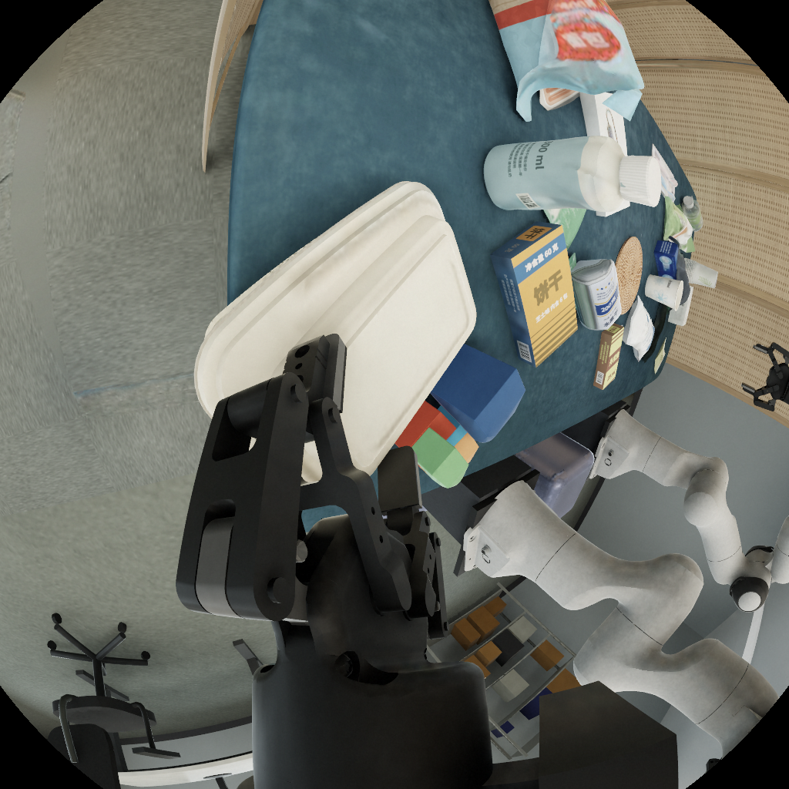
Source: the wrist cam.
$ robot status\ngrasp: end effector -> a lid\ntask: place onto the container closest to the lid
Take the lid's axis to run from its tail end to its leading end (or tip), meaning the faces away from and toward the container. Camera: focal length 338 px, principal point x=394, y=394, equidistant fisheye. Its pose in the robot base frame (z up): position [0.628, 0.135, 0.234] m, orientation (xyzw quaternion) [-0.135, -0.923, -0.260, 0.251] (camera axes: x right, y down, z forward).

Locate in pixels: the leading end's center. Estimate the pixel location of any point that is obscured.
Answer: x=367, y=328
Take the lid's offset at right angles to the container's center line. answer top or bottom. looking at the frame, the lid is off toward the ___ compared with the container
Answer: bottom
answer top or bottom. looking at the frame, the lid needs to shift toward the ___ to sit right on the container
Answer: top
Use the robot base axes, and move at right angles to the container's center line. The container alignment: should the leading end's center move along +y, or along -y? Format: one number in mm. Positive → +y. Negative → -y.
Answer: +2
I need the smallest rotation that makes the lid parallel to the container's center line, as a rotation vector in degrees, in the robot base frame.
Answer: [-4, 18, 0]
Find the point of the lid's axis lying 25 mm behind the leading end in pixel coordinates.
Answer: x=400, y=333
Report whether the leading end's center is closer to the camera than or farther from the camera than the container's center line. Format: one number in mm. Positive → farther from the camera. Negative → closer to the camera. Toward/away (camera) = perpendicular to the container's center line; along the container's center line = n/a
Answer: -5
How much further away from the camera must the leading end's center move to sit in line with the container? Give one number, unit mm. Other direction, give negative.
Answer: +5
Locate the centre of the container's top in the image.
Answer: x=347, y=313
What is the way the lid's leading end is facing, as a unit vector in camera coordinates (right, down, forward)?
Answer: [-0.75, -0.22, 0.62]
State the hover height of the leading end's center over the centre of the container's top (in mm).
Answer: 40 mm
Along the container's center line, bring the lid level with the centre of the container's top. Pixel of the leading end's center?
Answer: x=340, y=313
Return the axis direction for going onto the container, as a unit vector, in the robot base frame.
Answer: [0.00, 0.00, -1.00]
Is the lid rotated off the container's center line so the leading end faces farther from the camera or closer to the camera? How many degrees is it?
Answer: Closer, 11°
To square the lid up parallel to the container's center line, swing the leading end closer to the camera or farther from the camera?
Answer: Farther
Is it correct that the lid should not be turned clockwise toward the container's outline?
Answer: Yes
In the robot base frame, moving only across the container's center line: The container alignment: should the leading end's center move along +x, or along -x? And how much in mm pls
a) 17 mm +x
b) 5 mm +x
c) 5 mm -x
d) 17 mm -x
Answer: c
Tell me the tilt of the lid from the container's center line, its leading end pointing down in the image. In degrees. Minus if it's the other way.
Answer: +15
